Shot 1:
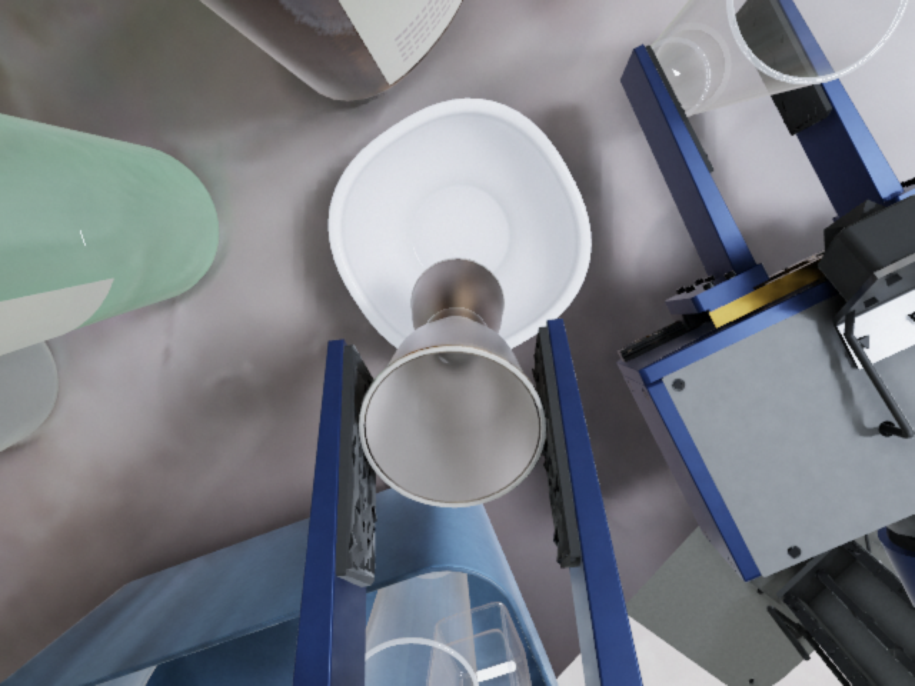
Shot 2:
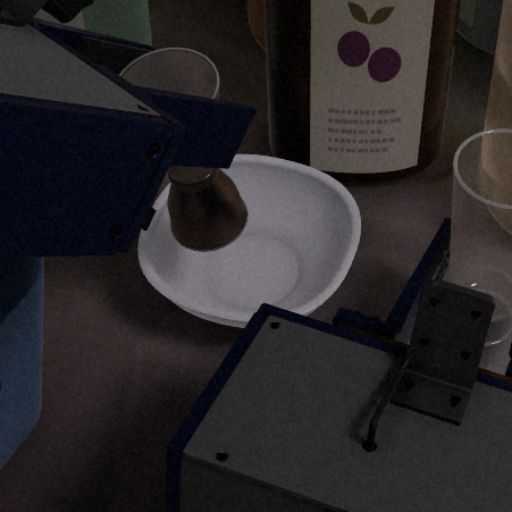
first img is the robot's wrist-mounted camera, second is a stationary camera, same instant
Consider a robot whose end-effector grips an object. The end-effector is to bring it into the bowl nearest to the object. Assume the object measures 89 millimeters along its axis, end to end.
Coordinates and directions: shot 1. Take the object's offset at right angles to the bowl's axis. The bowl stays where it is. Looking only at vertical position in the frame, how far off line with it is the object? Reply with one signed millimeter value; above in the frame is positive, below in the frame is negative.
-22.2 mm

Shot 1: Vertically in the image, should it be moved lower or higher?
Higher

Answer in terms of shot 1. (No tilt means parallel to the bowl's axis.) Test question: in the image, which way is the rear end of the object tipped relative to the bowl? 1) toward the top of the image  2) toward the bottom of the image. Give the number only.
2

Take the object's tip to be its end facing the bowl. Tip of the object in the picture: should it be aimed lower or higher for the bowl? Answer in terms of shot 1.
lower

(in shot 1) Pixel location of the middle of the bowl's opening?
[459, 239]

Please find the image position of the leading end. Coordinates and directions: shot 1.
[457, 303]

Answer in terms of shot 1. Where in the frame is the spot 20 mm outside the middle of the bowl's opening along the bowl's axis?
[459, 242]

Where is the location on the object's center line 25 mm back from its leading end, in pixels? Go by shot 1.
[457, 328]

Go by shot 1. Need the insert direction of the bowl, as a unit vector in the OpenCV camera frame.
[0.01, -0.23, 0.97]

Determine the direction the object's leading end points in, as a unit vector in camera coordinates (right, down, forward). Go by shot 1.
[0.00, -0.40, 0.92]

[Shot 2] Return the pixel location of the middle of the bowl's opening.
[250, 231]

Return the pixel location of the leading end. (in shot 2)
[209, 219]

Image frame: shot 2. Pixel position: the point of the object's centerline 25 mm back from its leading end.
[198, 186]

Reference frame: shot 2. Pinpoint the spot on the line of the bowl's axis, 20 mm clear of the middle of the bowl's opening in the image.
[249, 202]

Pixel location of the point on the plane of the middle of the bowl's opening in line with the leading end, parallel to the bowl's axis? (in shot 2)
[212, 254]

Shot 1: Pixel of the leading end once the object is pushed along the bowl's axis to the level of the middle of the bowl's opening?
[458, 294]

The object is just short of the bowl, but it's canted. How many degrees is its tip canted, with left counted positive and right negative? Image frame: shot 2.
-8°

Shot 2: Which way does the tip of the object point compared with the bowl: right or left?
Right
